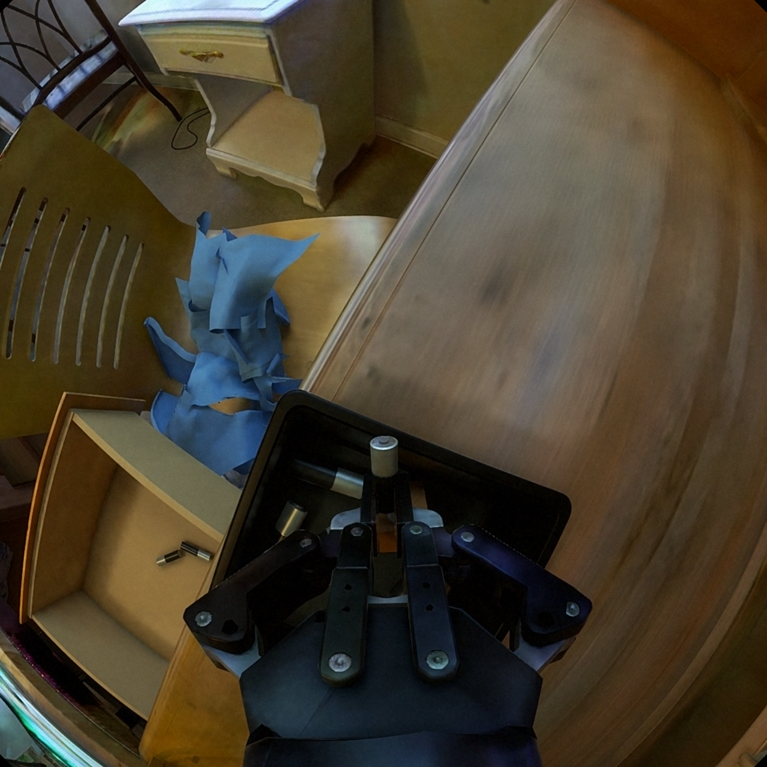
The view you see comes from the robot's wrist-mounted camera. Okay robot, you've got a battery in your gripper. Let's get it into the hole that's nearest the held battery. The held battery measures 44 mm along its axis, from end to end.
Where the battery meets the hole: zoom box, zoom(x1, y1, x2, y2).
zoom(310, 420, 450, 560)
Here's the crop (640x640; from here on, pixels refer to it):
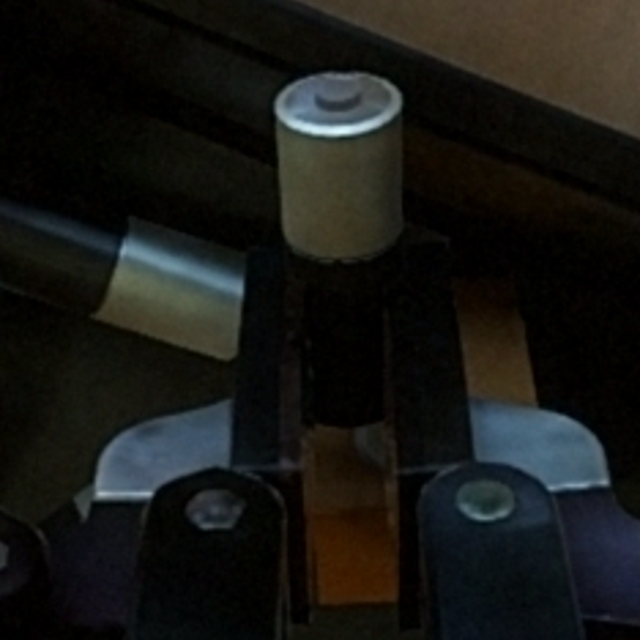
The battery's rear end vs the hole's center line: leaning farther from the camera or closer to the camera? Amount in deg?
Farther, 1°
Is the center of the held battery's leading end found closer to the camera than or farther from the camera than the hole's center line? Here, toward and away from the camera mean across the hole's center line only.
Closer
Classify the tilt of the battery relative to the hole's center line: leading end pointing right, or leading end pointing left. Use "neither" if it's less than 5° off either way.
neither
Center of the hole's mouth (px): (423, 435)
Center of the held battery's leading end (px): (349, 400)
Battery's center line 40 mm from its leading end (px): (338, 121)
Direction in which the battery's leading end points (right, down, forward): [0.03, 0.87, 0.49]
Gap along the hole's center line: 1.0 cm
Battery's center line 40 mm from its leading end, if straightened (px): (339, 124)
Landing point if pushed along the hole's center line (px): (351, 455)
